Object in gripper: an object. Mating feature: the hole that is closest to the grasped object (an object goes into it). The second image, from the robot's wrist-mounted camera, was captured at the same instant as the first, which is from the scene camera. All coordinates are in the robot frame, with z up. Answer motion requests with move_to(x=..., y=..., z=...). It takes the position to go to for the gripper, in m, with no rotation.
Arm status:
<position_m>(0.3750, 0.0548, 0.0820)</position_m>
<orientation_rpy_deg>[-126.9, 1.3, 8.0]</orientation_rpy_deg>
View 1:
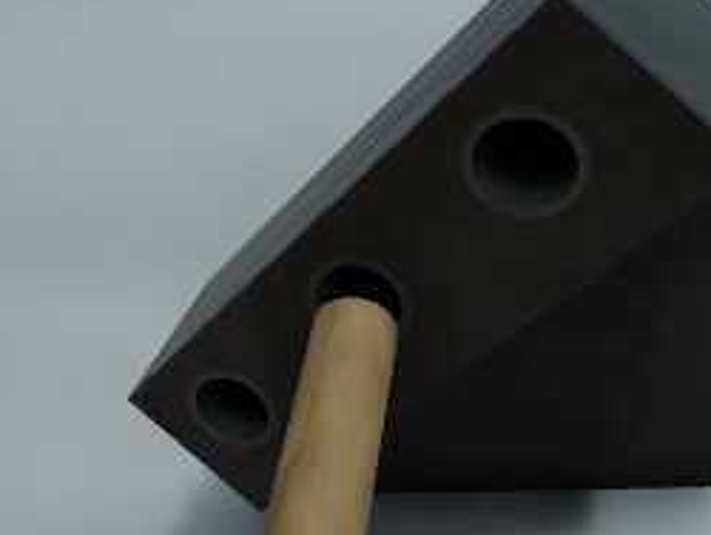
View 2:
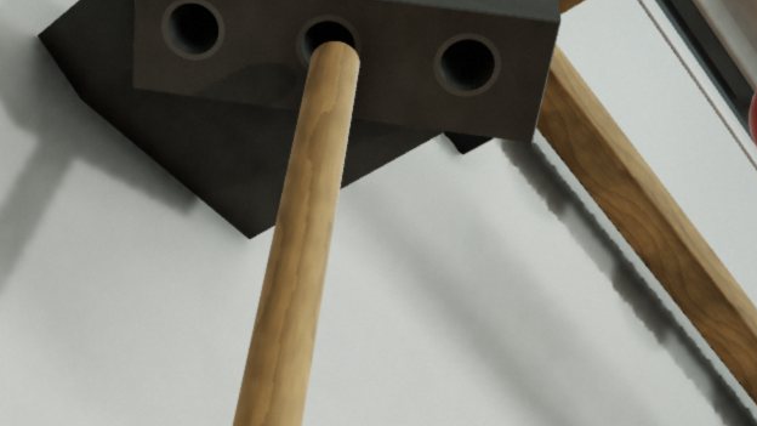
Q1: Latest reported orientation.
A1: [-126.9, 1.3, 8.0]
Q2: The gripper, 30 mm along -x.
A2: move_to(x=0.3450, y=0.0548, z=0.0820)
